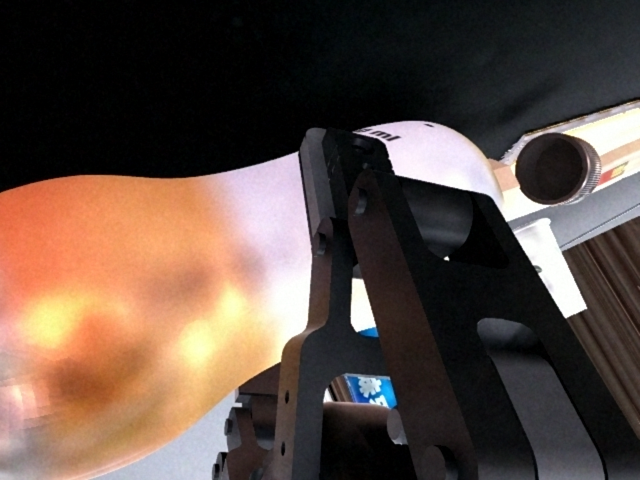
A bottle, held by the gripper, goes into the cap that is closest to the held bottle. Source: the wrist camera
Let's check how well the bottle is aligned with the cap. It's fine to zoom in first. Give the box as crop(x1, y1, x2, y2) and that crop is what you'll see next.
crop(330, 80, 570, 320)
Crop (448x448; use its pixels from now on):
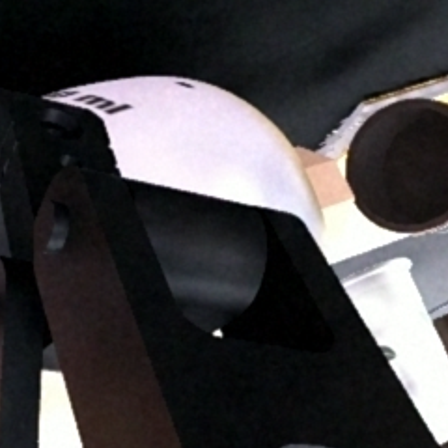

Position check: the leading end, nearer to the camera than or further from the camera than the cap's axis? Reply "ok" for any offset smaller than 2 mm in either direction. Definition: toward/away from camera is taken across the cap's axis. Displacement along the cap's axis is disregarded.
further

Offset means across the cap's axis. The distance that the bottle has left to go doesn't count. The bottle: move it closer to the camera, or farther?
Closer

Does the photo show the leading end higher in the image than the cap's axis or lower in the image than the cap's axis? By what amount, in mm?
lower, 9.8 mm

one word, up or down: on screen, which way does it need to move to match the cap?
up

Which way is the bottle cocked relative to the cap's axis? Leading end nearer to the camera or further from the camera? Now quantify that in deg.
nearer, 4 degrees

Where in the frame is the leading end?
[304, 200]

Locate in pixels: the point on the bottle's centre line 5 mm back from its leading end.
[292, 204]

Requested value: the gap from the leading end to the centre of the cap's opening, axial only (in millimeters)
11.2 mm

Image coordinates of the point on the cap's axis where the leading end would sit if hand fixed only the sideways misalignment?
[390, 164]

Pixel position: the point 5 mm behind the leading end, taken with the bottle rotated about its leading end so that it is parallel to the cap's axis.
[294, 199]

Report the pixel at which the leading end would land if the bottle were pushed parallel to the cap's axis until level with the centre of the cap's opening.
[326, 201]
